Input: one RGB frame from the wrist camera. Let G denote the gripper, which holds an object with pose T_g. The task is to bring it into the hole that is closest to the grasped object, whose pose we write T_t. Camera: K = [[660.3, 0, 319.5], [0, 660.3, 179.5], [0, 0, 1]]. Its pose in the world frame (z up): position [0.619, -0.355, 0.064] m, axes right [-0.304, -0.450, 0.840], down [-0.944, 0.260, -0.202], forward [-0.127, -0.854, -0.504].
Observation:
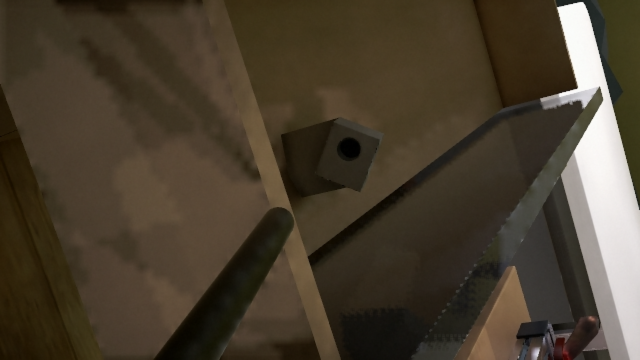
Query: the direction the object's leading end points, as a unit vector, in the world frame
[0.03, -0.94, -0.34]

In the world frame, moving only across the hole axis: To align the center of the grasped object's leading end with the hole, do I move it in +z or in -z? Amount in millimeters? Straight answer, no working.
-z, 2.3 mm

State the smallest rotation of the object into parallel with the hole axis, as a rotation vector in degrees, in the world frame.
[-2, 1, -2]

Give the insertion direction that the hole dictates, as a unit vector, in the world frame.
[0.00, -0.95, -0.30]

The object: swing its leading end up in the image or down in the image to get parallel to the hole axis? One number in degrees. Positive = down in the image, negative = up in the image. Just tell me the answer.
1

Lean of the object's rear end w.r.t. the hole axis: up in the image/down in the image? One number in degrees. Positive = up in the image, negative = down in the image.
-1

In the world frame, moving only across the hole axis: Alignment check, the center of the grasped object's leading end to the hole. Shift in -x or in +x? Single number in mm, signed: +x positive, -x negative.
-2.0

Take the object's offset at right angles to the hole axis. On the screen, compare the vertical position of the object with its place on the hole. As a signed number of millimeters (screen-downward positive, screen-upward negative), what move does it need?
+2.7 mm

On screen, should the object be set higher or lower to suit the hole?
lower

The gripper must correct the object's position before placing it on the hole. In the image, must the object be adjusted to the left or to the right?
To the left

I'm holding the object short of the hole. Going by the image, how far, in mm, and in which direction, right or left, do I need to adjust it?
1.7 mm, left

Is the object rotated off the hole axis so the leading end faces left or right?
left

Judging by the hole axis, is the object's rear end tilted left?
no

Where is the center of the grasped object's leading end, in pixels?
[278, 222]

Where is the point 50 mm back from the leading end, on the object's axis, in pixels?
[239, 279]

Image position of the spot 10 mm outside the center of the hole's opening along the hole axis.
[346, 151]

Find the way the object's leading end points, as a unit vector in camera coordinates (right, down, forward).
[0.12, -0.21, 0.97]

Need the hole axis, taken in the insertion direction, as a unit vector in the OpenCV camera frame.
[0.17, -0.19, 0.97]

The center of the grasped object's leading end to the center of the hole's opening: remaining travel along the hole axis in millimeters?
Hard to tell from nearly end-on: roughly 168 to 207 mm. A look from the side would settle it.

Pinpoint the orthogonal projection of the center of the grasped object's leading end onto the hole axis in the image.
[273, 230]

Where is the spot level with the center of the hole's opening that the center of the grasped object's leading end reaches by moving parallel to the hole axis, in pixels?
[351, 144]
